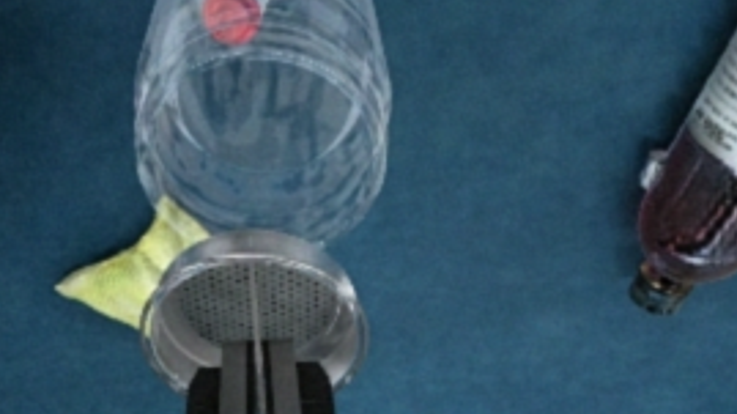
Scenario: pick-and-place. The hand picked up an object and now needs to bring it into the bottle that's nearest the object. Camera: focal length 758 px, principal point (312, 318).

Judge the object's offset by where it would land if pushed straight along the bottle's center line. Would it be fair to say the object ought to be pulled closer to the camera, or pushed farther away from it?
pulled
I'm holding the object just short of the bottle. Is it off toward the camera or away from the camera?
It's off away from the camera.
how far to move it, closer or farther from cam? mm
closer, 22.5 mm
